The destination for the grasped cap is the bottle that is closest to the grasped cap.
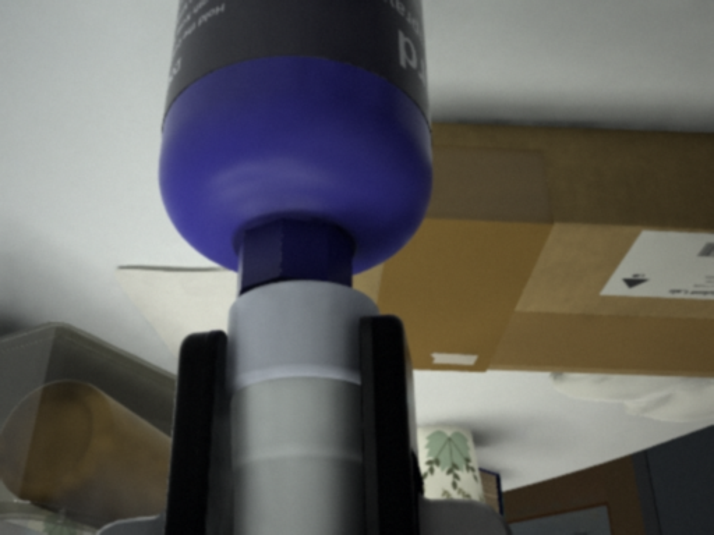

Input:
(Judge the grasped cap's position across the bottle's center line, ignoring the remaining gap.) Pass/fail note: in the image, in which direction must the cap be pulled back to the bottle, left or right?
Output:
Left
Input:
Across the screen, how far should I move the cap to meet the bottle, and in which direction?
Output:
1.9 mm to the left
